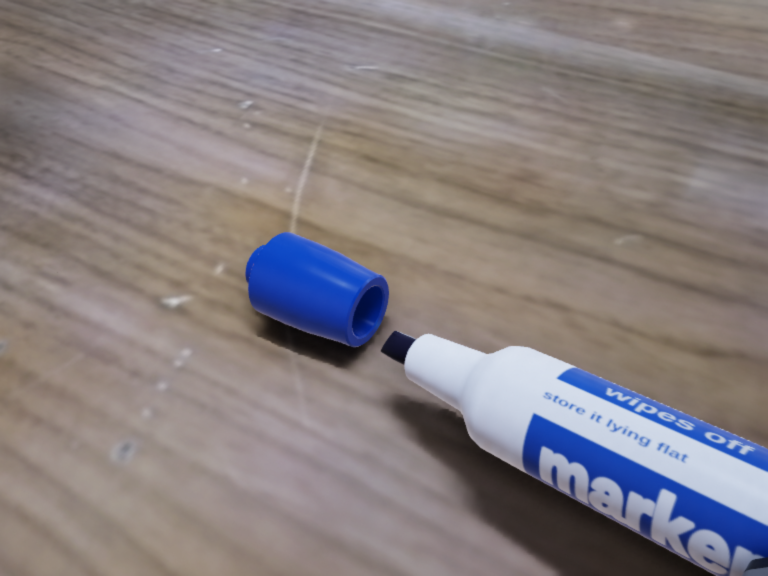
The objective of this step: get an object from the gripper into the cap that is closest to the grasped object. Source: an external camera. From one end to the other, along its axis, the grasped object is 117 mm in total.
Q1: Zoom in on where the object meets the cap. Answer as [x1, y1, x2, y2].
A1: [210, 200, 530, 520]
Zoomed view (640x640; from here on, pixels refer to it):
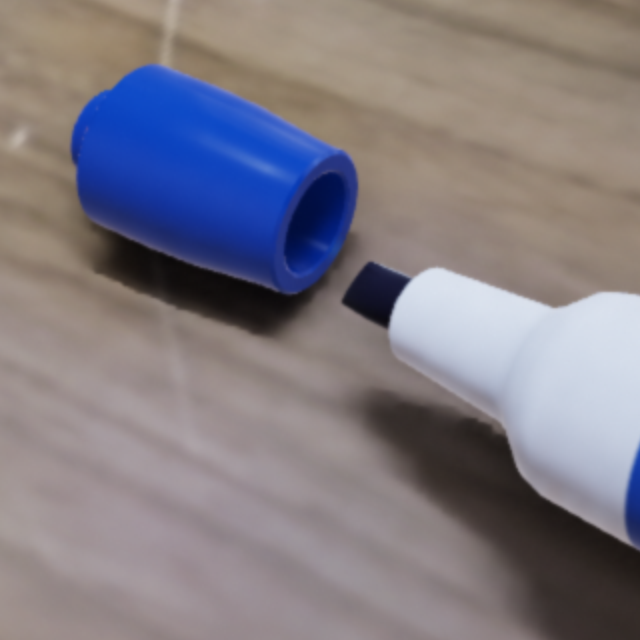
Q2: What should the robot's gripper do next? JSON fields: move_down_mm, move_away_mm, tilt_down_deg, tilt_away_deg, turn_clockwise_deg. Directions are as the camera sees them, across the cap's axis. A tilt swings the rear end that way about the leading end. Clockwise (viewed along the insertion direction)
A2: {"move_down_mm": -4.5, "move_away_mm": 8.6, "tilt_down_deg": -2, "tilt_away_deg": 11, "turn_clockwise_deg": 0}
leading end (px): [344, 287]
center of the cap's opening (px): [317, 223]
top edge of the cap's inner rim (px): [338, 174]
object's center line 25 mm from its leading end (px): [568, 396]
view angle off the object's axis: 55 degrees
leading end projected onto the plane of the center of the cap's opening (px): [261, 250]
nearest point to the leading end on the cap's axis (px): [397, 257]
